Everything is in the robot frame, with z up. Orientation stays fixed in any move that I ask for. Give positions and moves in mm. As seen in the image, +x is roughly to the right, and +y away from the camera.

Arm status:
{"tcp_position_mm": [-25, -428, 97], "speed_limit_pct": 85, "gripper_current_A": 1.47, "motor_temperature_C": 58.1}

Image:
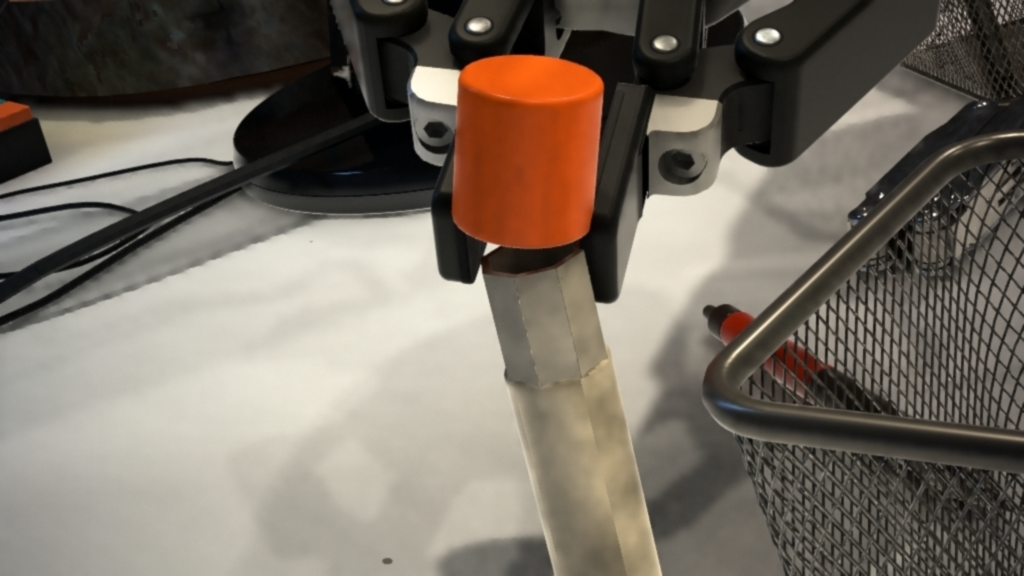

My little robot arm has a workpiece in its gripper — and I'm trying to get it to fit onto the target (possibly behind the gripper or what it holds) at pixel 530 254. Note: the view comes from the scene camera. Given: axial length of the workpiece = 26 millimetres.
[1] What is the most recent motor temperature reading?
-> 58.1 C

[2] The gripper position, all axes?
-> [-25, -428, 97]

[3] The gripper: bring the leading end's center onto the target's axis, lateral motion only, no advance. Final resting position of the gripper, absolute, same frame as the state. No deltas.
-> [-25, -428, 97]
